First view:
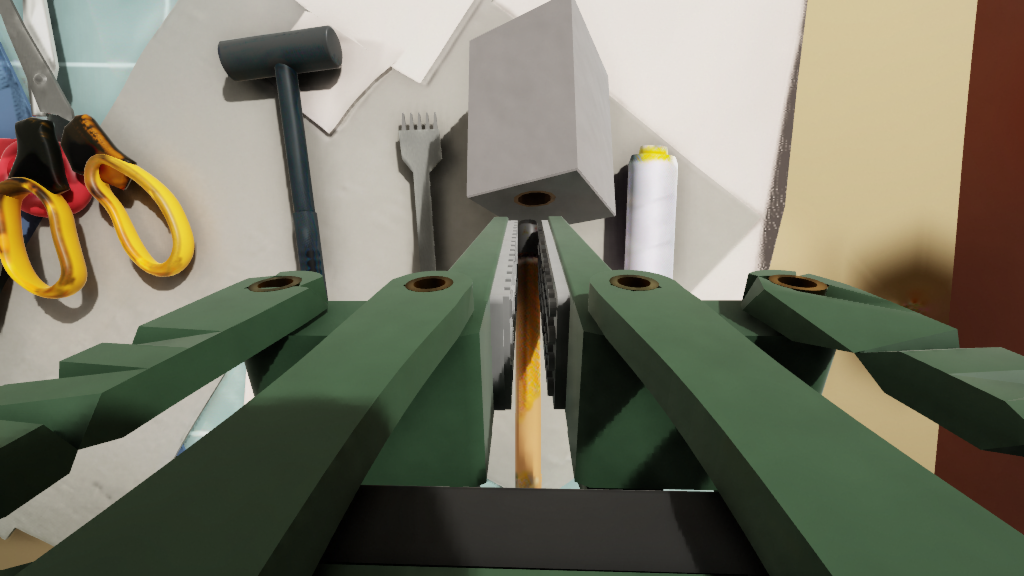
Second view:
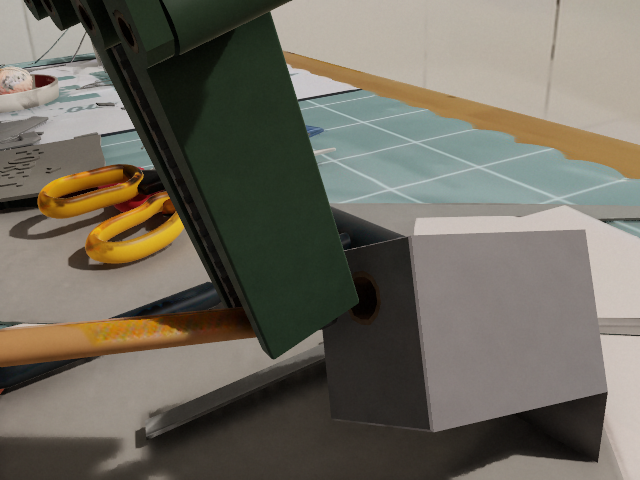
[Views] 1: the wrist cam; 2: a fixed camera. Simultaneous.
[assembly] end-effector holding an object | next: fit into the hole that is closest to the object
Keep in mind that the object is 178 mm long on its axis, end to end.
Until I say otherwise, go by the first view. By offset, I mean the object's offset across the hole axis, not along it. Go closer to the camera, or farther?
Closer.

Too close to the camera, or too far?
Too far.

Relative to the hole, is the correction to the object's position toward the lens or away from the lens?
Toward the lens

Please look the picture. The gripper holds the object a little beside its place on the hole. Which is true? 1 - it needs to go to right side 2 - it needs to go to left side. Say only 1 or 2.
1
